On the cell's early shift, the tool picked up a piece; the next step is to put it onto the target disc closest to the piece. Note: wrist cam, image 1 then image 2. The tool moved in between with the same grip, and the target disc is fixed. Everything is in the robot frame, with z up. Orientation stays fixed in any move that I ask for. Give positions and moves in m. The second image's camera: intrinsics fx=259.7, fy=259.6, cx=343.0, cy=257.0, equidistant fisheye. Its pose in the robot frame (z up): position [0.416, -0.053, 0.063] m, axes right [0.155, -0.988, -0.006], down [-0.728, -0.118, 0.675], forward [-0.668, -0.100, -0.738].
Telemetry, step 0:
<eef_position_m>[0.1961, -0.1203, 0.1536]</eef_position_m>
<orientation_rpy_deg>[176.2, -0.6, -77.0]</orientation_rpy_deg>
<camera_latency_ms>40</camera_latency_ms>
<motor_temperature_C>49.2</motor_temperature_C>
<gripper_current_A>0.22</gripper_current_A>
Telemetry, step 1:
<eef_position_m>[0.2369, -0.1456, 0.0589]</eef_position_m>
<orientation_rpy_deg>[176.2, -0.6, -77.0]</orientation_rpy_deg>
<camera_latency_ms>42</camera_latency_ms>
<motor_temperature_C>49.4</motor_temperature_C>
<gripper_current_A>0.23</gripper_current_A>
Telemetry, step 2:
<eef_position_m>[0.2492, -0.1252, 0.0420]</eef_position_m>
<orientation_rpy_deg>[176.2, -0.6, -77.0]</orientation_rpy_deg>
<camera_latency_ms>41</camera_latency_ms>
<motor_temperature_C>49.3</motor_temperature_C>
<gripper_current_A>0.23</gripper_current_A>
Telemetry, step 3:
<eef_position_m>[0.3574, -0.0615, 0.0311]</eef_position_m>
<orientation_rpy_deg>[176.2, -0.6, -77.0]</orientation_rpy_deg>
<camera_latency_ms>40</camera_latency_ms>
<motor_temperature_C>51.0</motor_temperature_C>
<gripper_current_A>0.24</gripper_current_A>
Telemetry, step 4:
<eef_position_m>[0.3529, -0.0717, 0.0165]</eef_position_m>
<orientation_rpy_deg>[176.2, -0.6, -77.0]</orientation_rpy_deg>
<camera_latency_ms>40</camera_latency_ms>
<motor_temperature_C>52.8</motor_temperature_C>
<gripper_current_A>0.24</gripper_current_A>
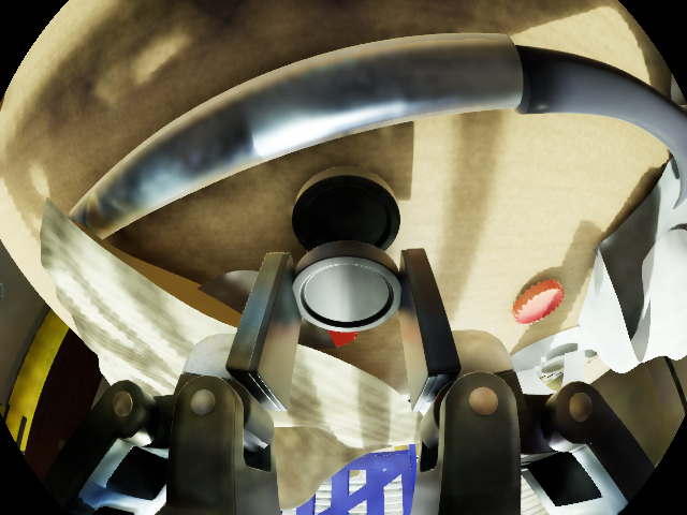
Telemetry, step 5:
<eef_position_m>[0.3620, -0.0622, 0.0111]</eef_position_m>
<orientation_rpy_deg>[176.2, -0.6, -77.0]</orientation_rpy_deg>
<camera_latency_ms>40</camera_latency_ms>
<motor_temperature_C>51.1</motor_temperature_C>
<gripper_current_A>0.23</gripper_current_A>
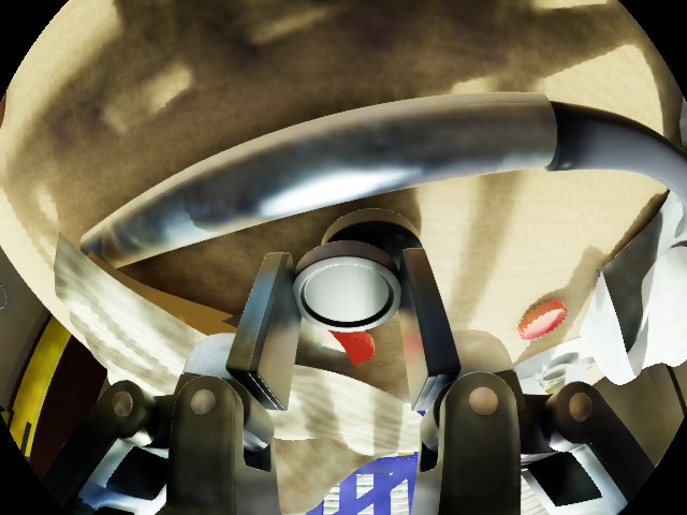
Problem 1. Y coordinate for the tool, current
-0.0622 m

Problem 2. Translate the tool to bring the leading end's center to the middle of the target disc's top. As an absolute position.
[0.3669, -0.0693, 0.0067]

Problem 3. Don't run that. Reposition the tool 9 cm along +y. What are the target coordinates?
[0.3620, 0.0278, 0.0111]

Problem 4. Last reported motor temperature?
51.1 C
